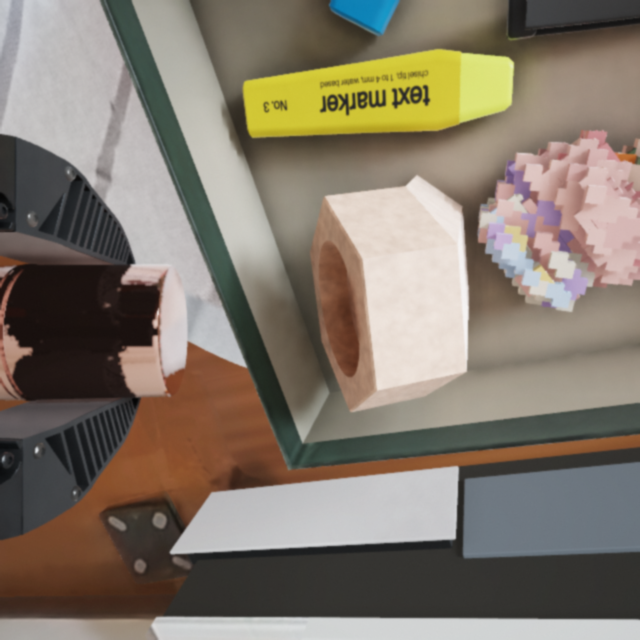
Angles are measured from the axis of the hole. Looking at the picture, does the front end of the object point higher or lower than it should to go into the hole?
lower

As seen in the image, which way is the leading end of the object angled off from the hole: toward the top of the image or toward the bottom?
bottom

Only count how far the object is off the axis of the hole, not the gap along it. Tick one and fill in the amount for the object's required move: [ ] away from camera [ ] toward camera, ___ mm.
Toward camera, 7.9 mm

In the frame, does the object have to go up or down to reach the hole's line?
It has to go down in the frame.

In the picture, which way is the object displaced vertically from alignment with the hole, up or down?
Up

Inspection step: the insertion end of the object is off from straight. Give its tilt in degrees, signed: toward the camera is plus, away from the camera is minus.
8°

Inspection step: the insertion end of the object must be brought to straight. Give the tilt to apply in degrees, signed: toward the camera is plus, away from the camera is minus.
-8°

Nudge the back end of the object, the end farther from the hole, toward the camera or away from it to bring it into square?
Toward the camera
